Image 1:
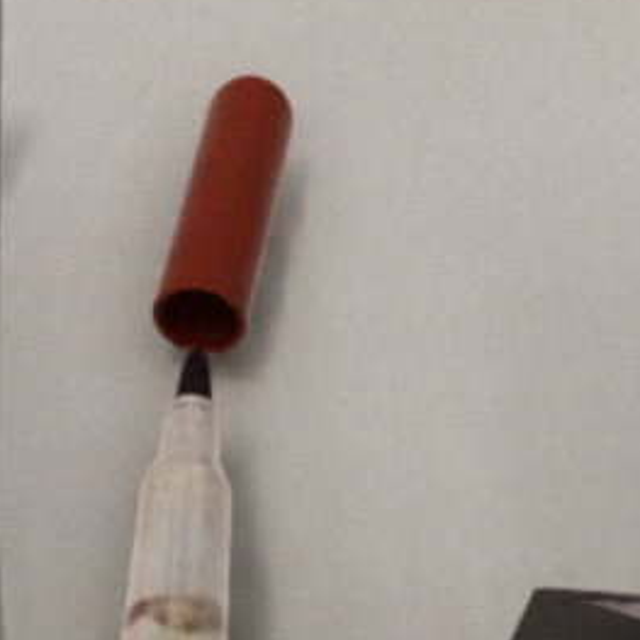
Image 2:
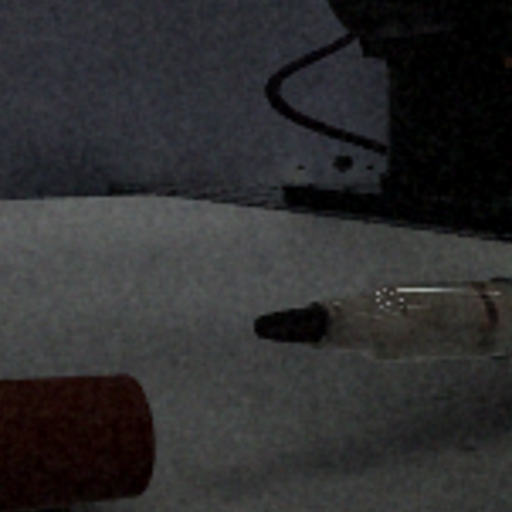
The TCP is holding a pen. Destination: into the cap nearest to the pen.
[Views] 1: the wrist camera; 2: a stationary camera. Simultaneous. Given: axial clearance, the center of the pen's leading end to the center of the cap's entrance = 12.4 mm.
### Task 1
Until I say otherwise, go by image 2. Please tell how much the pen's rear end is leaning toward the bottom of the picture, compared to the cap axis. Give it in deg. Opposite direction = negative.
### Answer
0.9
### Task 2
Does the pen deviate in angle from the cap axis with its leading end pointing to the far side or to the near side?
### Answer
near side
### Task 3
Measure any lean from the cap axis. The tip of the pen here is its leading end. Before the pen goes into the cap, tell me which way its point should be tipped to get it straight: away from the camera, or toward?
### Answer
Away
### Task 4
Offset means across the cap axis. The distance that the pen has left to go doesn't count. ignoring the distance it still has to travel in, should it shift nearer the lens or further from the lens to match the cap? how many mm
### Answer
further from the lens, 1 mm
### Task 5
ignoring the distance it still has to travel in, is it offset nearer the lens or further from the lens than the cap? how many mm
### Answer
nearer the lens, 1 mm
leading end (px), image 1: (197, 350)
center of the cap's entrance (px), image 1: (198, 321)
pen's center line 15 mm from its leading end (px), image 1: (187, 478)
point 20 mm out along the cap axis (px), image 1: (162, 462)
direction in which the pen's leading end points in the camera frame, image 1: [0.09, -0.63, 0.77]
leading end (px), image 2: (255, 327)
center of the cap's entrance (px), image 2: (132, 435)
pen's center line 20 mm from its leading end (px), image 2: (406, 322)
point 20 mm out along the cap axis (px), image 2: (324, 414)
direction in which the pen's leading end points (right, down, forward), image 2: [-0.91, 0.01, -0.41]
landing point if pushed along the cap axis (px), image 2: (130, 334)
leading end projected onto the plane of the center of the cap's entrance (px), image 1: (218, 267)
